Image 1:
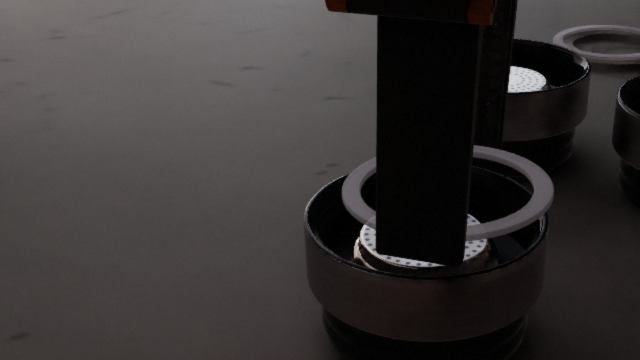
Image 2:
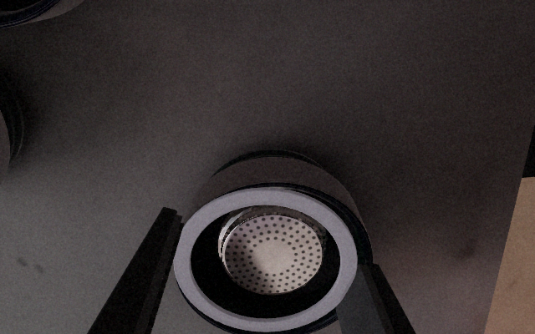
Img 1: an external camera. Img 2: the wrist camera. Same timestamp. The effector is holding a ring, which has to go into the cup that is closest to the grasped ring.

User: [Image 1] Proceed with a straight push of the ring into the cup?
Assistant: No. Shift the ring 5.9 mm left and 3.7 mm to the near side. Then slide it straight in.
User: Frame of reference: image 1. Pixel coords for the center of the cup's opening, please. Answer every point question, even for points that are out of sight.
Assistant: (424, 212)
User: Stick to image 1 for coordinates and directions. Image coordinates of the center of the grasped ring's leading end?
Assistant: (445, 191)
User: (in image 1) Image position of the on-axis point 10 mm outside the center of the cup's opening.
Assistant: (424, 180)
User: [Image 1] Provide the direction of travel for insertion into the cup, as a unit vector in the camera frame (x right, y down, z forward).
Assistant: [0.04, 0.89, 0.45]
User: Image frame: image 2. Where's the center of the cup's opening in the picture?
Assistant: (273, 269)
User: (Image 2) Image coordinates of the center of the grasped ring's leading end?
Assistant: (265, 264)
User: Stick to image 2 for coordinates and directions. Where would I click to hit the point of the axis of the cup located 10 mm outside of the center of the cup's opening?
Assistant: (274, 290)
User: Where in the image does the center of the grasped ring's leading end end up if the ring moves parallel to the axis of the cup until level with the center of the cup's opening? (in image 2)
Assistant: (265, 255)
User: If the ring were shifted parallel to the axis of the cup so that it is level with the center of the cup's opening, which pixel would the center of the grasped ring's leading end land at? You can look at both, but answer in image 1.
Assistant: (445, 206)
